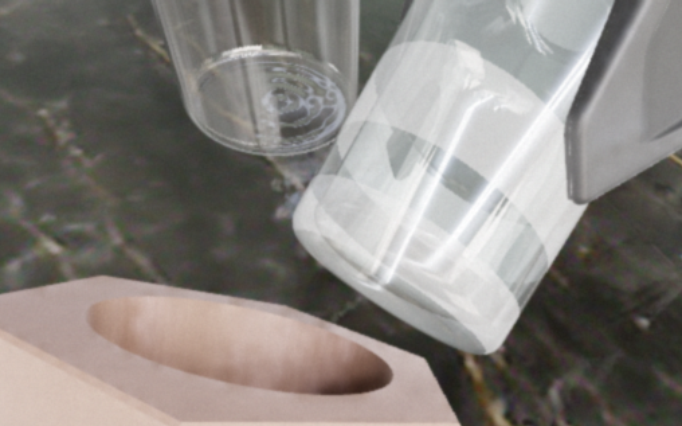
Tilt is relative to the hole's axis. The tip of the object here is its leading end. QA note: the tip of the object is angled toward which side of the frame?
Left
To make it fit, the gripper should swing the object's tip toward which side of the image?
Right
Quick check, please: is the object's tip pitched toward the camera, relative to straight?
Yes
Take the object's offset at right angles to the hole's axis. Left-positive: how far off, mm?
-20.6 mm
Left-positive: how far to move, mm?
20.6 mm
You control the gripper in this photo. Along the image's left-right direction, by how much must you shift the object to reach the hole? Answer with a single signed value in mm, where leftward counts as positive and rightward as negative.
+20.6 mm
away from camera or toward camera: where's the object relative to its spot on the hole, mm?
away from camera, 14.4 mm
